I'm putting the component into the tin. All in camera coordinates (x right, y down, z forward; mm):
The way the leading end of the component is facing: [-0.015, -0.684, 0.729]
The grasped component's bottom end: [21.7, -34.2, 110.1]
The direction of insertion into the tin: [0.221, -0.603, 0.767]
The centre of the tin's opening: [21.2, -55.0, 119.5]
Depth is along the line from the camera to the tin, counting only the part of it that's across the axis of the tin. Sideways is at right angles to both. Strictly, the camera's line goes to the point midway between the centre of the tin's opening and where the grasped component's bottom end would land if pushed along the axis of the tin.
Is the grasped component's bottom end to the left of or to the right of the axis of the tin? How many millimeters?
Right, 6 mm
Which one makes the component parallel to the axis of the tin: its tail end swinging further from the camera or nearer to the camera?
Nearer
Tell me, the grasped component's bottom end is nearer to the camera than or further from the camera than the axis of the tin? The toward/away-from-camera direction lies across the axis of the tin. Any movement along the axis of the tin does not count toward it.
Further
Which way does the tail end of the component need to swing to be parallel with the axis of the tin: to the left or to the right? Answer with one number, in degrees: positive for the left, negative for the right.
14
